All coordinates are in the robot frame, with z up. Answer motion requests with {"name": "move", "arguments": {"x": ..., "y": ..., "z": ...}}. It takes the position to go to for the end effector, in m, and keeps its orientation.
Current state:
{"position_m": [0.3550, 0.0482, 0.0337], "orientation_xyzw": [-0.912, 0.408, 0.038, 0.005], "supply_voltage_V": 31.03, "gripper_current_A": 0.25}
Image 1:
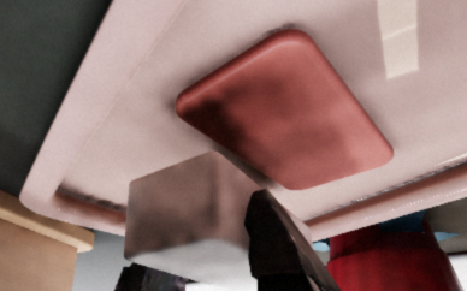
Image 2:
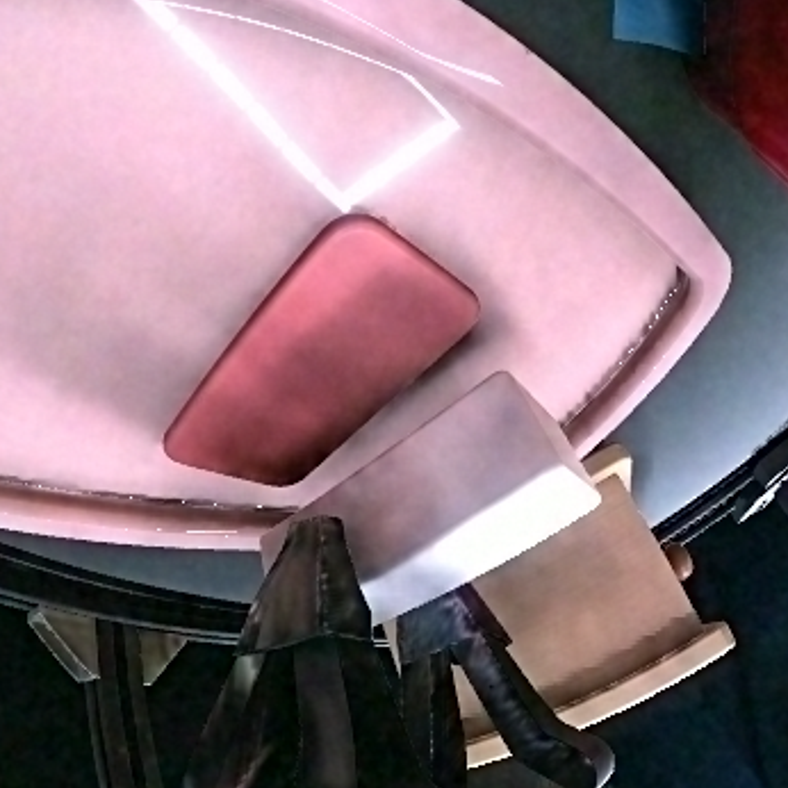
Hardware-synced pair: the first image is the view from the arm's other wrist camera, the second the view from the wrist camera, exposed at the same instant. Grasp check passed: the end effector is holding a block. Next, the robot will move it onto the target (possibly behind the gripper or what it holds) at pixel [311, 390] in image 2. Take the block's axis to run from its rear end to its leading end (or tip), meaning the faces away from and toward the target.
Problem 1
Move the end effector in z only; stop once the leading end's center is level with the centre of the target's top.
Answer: {"name": "move", "arguments": {"x": 0.3550, "y": 0.0482, "z": 0.0166}}
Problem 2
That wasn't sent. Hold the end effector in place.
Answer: {"name": "move", "arguments": {"x": 0.3550, "y": 0.0482, "z": 0.0337}}
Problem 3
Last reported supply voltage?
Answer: 31.03 V
